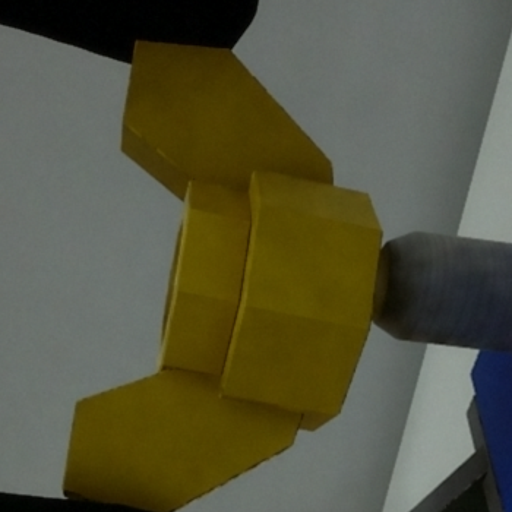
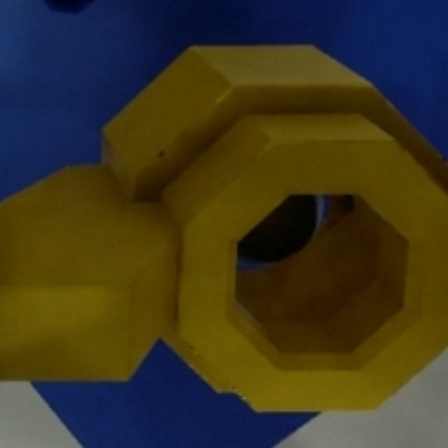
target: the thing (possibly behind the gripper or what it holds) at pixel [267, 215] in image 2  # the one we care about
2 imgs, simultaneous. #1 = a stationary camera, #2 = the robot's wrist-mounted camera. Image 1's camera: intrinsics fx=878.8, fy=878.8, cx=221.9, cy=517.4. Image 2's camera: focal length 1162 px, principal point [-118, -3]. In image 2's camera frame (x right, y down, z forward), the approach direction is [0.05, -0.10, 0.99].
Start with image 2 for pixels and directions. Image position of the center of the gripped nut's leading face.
[242, 183]

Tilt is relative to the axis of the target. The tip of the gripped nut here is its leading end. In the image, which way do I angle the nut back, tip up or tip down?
Tip down

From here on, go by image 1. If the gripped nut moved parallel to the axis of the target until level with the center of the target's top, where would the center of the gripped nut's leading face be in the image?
[369, 321]

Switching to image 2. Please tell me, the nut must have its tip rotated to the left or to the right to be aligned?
To the right.

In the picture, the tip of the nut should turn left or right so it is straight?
right

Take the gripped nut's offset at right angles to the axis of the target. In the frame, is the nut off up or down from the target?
up

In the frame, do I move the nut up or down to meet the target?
down

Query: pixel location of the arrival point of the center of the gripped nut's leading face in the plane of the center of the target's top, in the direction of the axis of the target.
[233, 175]

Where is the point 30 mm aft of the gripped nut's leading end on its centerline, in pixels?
[337, 293]

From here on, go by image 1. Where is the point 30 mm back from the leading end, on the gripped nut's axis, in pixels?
[151, 280]

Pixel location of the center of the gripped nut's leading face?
[343, 317]

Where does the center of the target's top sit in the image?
[379, 283]

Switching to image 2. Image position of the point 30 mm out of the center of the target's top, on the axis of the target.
[354, 303]

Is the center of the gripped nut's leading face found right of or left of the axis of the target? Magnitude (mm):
Left, 4.3 mm

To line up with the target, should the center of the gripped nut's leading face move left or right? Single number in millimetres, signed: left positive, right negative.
-4.3

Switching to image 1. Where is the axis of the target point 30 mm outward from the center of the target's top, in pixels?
[180, 258]

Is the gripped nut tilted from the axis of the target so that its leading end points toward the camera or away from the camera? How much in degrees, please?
Away, 4.0°

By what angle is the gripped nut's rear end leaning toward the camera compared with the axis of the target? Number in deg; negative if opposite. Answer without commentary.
4.0
